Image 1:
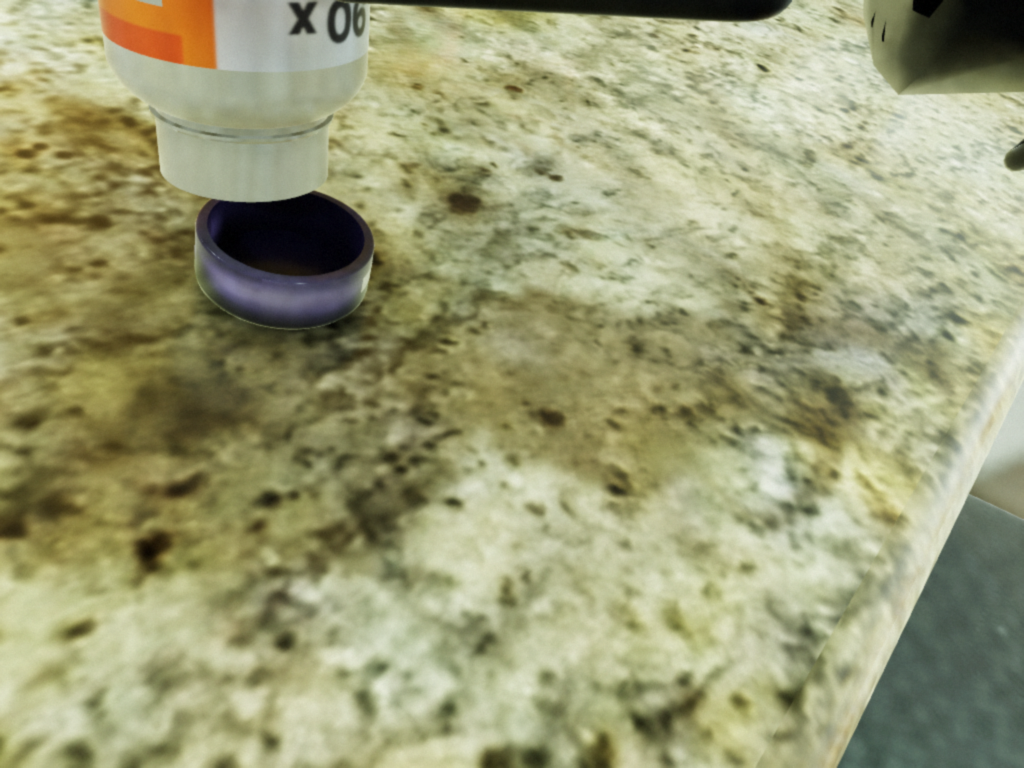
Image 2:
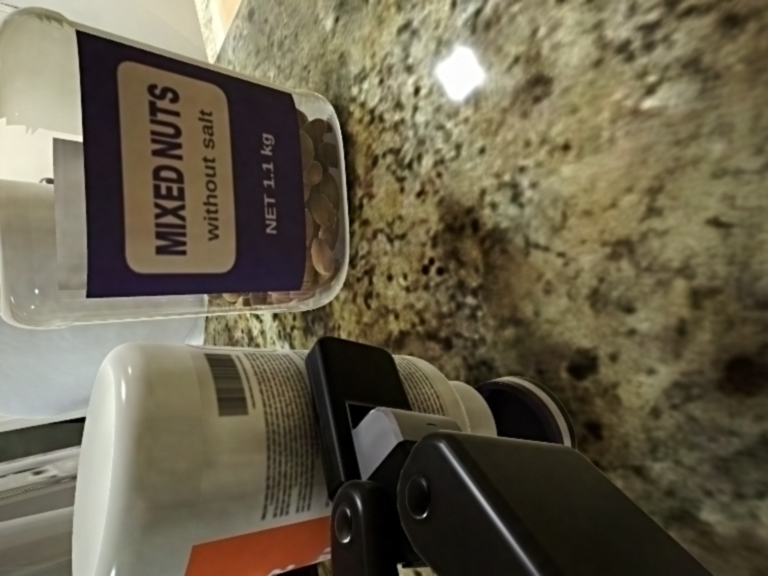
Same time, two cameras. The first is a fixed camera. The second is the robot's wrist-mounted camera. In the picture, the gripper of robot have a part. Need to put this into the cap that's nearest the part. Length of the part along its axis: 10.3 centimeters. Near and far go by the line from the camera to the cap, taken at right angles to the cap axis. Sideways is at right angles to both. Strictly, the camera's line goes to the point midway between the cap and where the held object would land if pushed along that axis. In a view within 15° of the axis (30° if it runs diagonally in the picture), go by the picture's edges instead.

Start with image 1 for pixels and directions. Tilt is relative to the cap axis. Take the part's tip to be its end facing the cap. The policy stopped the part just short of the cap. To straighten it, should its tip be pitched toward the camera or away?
Its tip should be pitched away from the camera.

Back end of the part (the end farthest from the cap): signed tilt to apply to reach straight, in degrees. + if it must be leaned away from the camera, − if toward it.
-8°

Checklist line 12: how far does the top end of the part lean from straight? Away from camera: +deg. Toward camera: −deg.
8°

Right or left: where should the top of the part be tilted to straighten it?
right

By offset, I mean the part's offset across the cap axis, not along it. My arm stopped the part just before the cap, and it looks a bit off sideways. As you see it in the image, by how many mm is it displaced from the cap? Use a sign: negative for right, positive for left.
+9.9 mm

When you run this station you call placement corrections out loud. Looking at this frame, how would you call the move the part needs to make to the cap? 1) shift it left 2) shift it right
2
